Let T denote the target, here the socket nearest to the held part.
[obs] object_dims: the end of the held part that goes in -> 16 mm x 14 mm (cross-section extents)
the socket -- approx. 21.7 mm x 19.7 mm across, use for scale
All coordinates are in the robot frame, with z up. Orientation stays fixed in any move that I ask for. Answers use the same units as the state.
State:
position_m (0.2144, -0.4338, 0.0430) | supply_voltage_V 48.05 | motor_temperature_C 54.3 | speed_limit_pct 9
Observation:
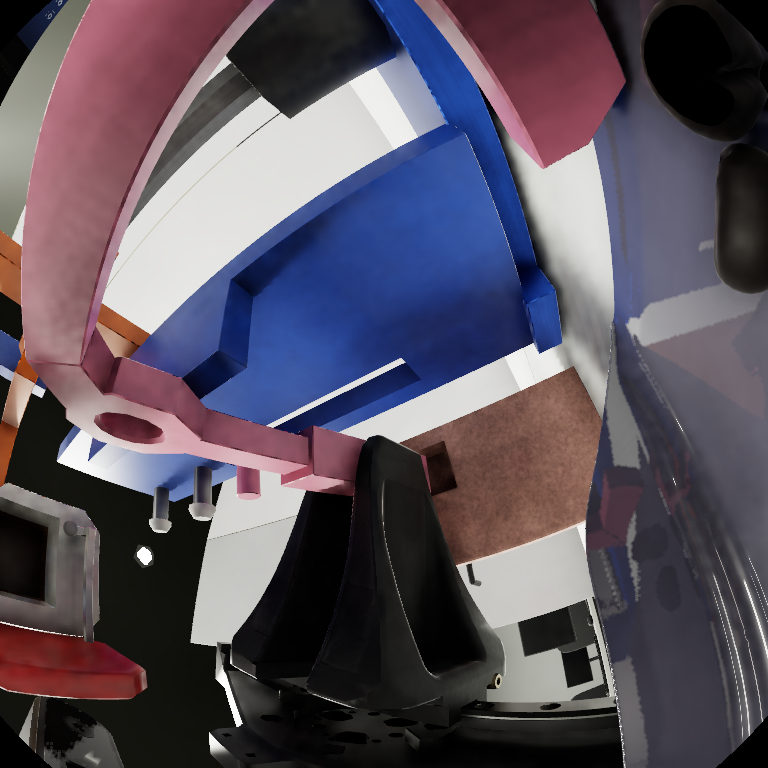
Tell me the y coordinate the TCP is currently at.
-0.4338 m
